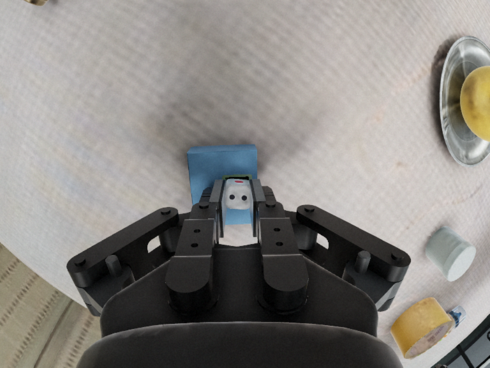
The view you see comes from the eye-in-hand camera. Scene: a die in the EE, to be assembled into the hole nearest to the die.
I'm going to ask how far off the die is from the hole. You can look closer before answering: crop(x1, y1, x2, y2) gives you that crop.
crop(180, 140, 280, 240)
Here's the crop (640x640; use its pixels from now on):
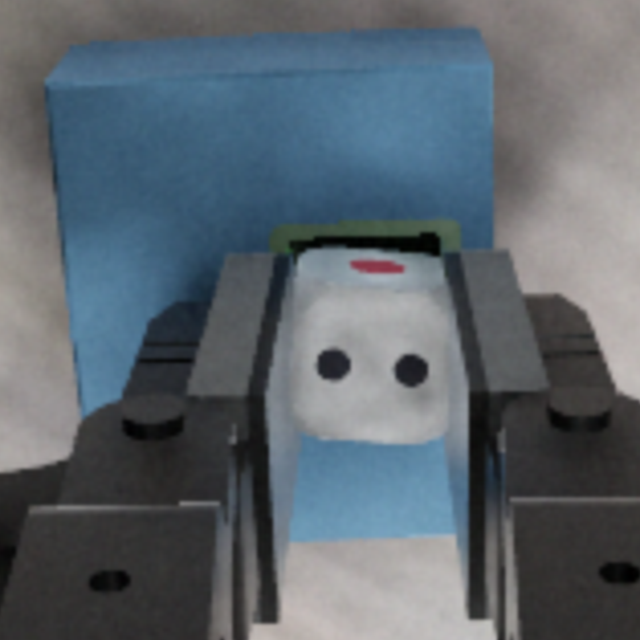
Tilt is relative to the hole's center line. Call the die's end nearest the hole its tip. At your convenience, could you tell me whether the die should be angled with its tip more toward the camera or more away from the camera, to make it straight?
Toward
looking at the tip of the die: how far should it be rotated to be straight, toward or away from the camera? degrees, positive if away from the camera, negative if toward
-6°
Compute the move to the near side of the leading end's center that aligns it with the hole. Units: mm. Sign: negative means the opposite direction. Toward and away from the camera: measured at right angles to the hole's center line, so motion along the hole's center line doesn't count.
0
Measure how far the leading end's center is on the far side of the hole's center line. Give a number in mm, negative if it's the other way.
0
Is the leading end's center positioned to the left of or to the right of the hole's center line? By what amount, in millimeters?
0 mm
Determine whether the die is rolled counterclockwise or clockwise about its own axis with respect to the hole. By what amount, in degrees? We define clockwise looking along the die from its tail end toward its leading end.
clockwise, 7 degrees
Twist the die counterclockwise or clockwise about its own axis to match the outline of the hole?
counterclockwise
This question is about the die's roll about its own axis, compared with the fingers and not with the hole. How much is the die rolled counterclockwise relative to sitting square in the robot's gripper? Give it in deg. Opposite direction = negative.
-6
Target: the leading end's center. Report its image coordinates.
(370, 321)
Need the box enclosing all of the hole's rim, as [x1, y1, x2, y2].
[286, 233, 447, 383]
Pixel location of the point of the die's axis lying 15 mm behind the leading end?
(372, 366)
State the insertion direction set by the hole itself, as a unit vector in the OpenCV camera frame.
[-0.05, -0.36, 0.93]
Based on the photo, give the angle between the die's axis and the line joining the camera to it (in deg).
17 degrees
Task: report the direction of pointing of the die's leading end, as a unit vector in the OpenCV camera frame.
[-0.04, -0.27, 0.96]
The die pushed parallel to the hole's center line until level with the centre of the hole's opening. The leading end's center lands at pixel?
(369, 310)
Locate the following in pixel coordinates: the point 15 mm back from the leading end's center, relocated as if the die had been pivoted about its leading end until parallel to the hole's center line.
(372, 381)
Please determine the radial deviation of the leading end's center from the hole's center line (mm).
0 mm
